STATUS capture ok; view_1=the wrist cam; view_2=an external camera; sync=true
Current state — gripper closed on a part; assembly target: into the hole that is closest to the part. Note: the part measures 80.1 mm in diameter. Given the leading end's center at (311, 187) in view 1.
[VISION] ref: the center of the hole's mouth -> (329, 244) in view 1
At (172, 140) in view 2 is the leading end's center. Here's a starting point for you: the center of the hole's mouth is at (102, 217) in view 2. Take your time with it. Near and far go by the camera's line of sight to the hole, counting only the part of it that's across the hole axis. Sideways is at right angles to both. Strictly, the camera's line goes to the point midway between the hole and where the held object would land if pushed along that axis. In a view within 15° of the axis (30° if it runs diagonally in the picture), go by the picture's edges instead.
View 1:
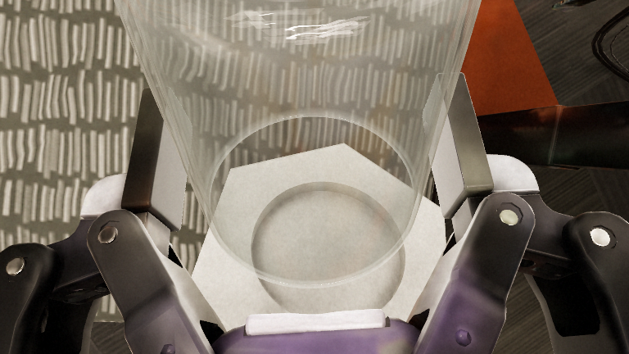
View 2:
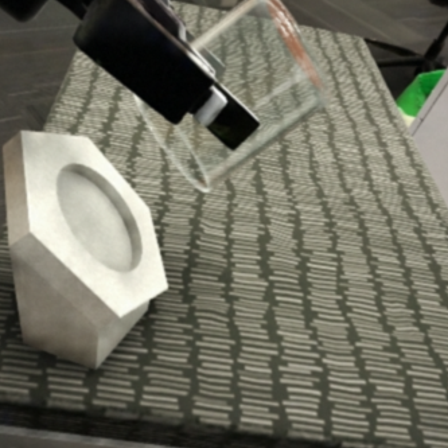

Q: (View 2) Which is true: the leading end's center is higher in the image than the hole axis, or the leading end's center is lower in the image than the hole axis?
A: higher
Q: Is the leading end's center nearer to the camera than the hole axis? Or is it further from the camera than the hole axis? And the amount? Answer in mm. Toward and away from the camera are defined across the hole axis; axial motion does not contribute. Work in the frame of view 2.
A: further, 11 mm
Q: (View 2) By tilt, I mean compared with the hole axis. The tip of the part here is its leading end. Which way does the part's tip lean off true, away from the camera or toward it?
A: Toward
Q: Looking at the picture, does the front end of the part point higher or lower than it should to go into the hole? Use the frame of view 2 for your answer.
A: lower
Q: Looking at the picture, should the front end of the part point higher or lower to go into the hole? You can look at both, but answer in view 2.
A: higher
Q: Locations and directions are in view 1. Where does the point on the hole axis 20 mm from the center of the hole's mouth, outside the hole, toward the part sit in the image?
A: (335, 226)
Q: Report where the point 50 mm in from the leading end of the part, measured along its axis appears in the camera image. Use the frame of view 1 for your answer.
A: (305, 84)
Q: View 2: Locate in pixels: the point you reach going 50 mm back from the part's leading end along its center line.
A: (238, 90)
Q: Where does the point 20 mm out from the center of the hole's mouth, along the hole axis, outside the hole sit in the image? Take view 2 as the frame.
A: (124, 202)
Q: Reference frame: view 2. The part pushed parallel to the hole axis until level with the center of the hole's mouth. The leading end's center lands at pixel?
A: (95, 192)
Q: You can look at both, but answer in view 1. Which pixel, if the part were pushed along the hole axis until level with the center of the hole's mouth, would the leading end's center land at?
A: (297, 260)
